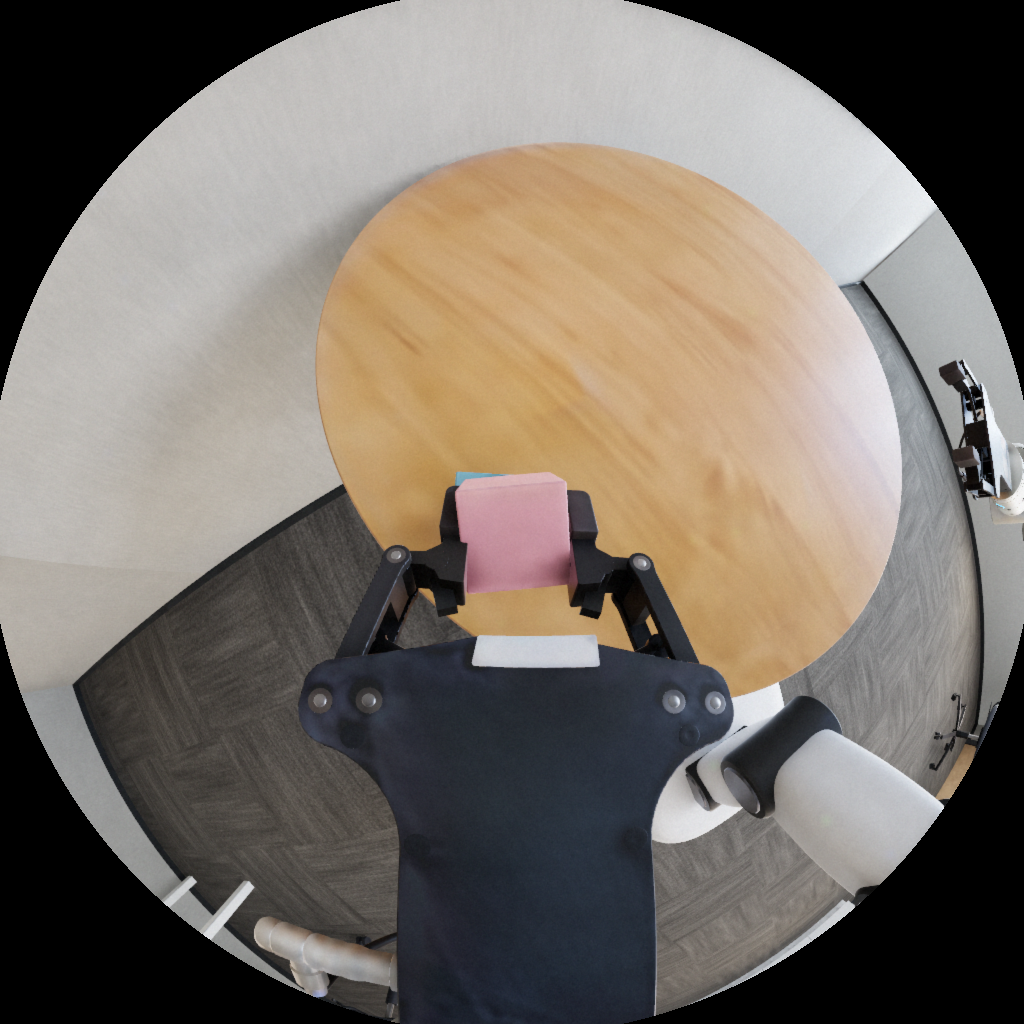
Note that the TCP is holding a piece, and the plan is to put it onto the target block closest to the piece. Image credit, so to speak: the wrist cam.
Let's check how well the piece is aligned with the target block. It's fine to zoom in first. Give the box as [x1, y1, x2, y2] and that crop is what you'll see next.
[420, 440, 620, 640]
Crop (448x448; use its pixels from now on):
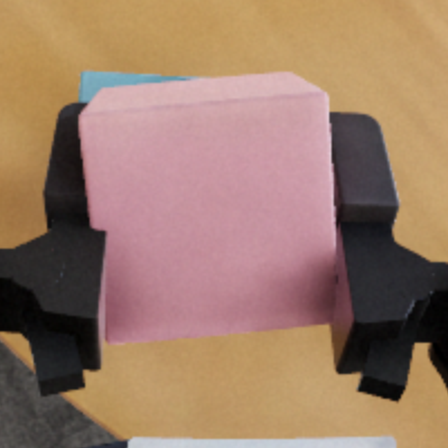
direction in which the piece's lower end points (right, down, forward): [-0.04, -0.19, 0.98]
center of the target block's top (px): (161, 161)
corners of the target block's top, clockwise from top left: (79, 68), (255, 79), (248, 257), (65, 246)

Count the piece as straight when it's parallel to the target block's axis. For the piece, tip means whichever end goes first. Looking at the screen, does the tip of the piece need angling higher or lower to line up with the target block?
Lower

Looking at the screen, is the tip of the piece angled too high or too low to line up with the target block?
Too high
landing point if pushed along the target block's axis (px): (202, 179)
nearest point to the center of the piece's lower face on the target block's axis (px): (161, 154)

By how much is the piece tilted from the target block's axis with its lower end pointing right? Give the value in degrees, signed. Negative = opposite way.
0.1

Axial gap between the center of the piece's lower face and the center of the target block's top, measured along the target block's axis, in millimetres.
Can't tell exactly from nearly end-on: about 1 to 15 mm. A look from the side would settle it.

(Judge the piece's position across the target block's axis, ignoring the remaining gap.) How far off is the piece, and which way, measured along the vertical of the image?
3.0 mm toward the bottom

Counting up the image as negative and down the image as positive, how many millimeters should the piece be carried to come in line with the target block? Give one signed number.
-3.0 mm
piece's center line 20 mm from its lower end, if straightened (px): (210, 151)

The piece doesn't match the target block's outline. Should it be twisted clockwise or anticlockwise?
clockwise
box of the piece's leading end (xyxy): [99, 70, 303, 271]
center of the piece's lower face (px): (204, 173)
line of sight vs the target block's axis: 9.2°
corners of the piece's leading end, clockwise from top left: (99, 87), (292, 70), (303, 254), (119, 271)

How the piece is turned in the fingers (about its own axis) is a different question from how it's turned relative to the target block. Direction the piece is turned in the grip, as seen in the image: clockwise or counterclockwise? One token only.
counterclockwise

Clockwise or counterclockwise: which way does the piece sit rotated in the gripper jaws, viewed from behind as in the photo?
Counterclockwise
